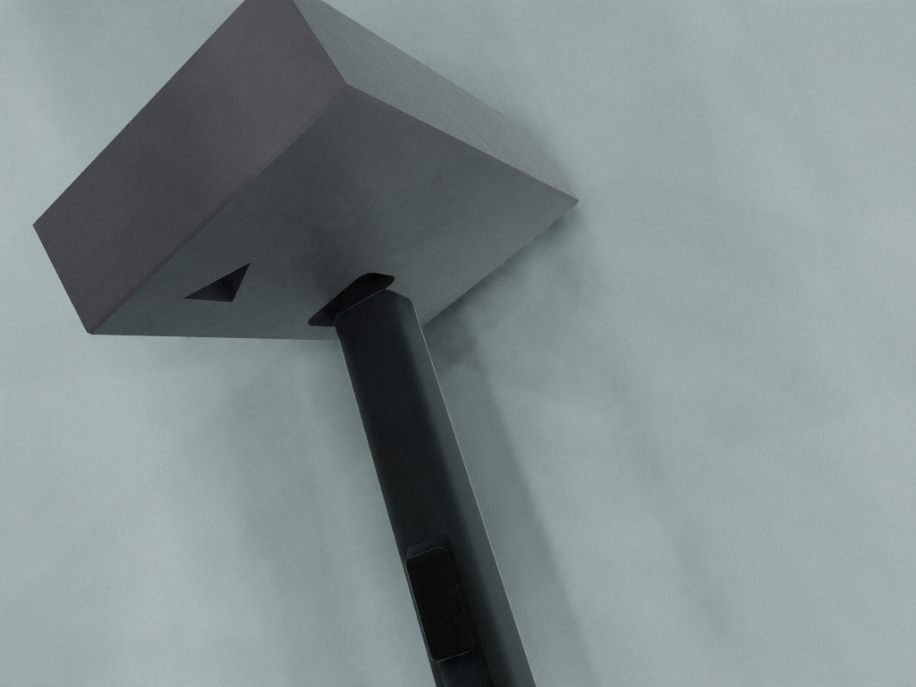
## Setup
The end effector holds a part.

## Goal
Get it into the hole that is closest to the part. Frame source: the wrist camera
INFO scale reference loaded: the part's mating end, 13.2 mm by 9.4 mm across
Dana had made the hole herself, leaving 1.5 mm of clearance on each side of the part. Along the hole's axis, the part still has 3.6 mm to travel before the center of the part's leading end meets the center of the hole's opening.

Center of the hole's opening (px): [351, 300]
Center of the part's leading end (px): [370, 304]
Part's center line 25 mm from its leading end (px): [409, 433]
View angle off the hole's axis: 70°
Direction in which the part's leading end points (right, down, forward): [-0.30, -0.88, 0.36]
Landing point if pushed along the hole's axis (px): [360, 288]
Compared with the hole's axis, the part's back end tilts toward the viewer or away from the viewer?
Toward
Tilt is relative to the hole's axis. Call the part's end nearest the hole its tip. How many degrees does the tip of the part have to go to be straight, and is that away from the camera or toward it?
6°, toward the camera
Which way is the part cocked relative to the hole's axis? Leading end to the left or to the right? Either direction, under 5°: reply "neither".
Right
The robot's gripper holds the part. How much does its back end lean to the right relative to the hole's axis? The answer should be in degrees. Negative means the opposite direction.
-13
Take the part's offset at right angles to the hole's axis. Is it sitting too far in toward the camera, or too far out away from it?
Too far in toward the camera
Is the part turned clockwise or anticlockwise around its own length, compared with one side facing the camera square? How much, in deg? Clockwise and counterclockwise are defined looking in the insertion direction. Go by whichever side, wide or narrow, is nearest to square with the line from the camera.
30° anticlockwise
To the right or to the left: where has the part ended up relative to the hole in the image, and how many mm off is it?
To the right, 2.6 mm
